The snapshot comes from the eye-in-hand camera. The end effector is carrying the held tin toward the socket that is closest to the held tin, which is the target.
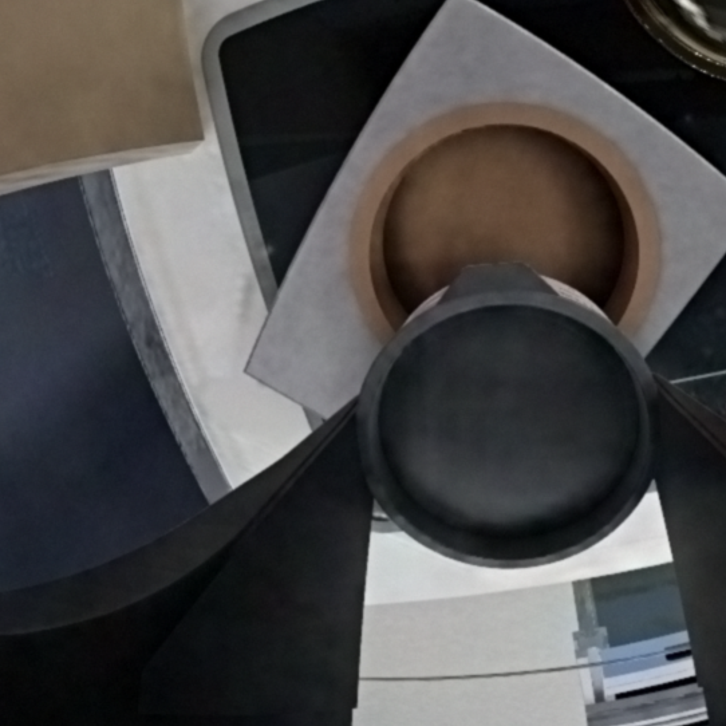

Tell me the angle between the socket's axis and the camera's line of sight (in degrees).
14°
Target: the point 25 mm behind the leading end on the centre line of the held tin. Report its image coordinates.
(509, 439)
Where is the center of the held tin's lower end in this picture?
(508, 397)
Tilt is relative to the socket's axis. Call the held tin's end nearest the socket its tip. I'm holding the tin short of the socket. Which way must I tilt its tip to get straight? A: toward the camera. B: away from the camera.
A
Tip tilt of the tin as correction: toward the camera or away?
As correction, the tip should be tilted 7° toward the camera.
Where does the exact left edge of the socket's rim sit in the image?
(369, 270)
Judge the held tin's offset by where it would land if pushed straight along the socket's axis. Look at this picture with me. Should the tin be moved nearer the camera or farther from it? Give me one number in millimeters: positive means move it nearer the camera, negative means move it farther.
+33.4 mm
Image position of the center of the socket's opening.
(504, 261)
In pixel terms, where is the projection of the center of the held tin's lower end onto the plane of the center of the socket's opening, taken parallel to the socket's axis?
(507, 382)
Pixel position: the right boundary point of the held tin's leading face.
(632, 391)
